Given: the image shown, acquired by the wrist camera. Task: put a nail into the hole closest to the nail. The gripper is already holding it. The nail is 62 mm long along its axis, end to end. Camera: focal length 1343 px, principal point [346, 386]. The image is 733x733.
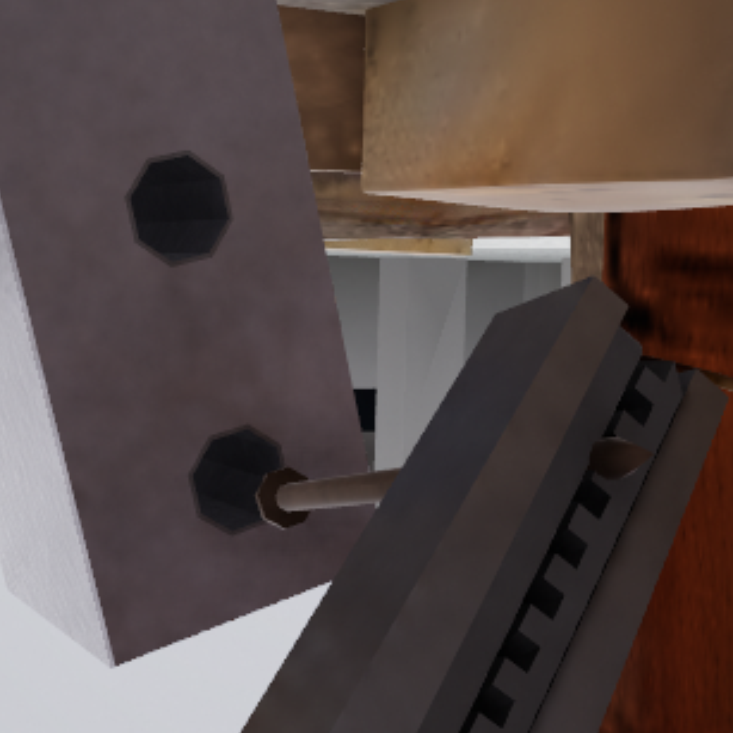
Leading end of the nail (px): [283, 498]
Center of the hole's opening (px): [239, 480]
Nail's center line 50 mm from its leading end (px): [550, 466]
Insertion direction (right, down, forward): [-0.50, -0.08, 0.86]
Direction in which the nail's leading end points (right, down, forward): [-0.44, 0.12, 0.89]
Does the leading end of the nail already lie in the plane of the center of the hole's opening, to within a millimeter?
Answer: No
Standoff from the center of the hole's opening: 12.1 mm
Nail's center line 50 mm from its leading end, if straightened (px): [591, 602]
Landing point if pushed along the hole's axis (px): [234, 481]
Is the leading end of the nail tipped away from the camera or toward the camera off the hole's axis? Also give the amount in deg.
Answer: Away, 8 deg
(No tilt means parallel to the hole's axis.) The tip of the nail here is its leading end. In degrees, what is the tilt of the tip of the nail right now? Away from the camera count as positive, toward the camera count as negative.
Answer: +8°
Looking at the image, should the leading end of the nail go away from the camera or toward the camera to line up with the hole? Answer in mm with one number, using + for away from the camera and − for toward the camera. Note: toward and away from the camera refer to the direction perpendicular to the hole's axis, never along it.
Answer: 0.5
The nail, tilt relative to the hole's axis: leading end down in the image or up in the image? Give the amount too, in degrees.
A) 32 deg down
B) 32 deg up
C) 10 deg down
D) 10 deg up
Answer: C
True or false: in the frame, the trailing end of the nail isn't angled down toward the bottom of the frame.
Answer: True
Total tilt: 13 deg
